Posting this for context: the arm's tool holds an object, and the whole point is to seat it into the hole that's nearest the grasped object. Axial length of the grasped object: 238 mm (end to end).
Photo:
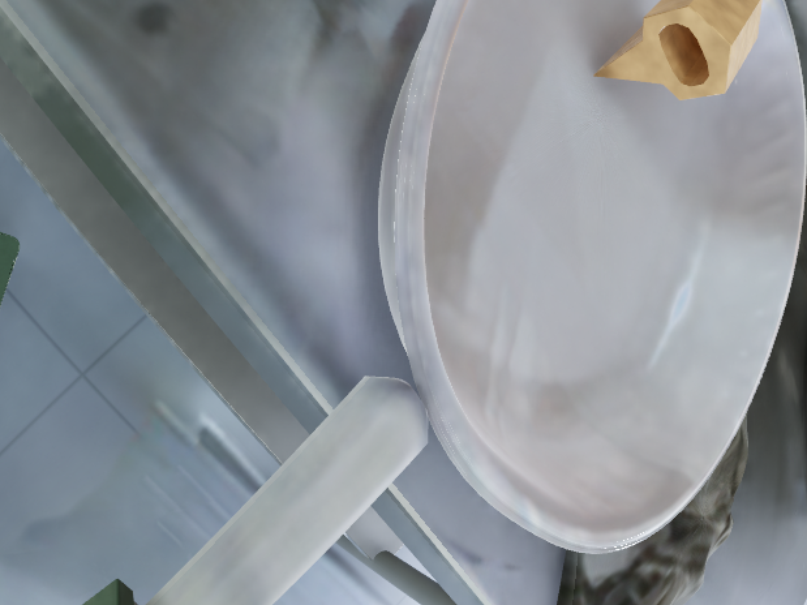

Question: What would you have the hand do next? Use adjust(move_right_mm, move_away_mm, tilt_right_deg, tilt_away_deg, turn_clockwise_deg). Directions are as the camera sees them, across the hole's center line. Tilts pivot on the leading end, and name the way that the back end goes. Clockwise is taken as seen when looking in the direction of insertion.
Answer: adjust(-3.5, -2.2, -1, 1, 0)
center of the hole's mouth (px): [684, 55]
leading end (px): [410, 395]
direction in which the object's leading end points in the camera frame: [0.70, -0.66, 0.28]
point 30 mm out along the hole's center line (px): [658, 88]
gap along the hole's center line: 173.9 mm
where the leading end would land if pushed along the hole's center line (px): [688, 64]
